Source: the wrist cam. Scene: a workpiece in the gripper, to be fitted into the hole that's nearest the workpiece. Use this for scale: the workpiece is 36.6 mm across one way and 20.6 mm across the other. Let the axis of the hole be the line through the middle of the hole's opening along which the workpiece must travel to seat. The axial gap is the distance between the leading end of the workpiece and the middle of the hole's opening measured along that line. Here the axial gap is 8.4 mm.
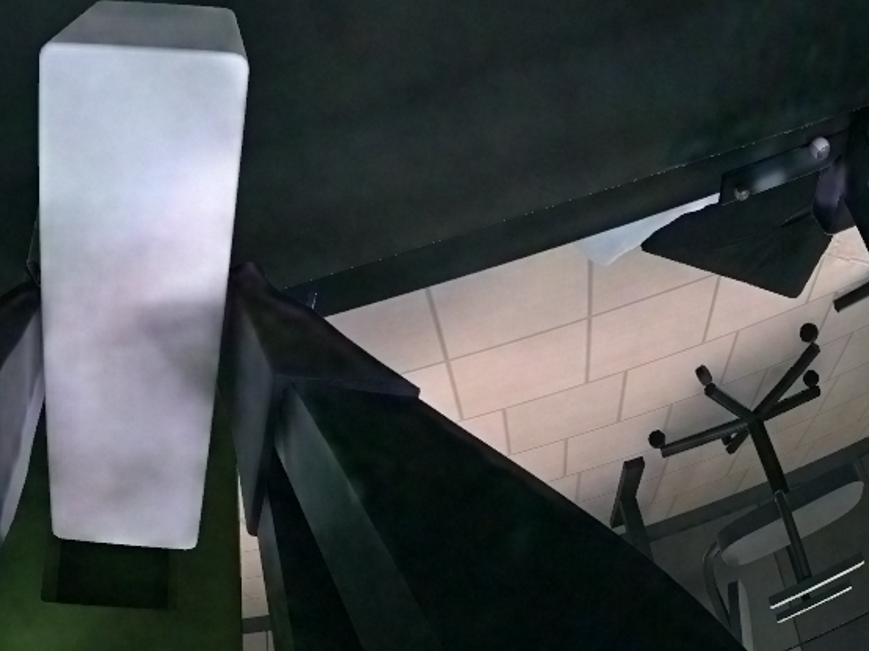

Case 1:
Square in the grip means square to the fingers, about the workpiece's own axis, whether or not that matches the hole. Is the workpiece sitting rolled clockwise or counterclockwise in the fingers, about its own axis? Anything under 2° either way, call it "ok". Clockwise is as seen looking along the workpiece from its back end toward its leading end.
Clockwise
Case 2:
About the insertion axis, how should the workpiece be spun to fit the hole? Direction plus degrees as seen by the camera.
CCW 3°
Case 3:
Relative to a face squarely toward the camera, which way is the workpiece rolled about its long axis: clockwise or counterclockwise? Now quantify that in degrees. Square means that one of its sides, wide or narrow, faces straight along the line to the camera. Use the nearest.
Clockwise, 3°
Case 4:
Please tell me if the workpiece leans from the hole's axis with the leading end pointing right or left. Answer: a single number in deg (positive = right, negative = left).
0
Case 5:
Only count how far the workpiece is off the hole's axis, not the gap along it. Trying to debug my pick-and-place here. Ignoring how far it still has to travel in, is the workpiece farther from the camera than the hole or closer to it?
Farther
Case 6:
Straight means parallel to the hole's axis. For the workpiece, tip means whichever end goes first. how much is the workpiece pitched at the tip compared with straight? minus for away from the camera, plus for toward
+21°
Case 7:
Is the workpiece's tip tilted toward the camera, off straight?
Yes.
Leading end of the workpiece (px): (134, 461)
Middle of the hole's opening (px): (114, 500)
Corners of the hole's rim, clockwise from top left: (61, 402), (179, 409), (176, 609), (40, 601)
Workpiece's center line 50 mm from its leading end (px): (148, 164)
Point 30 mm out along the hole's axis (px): (114, 412)
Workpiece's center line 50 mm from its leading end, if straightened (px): (147, 250)
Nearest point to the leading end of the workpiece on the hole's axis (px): (114, 480)
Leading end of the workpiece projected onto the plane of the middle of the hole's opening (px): (133, 483)
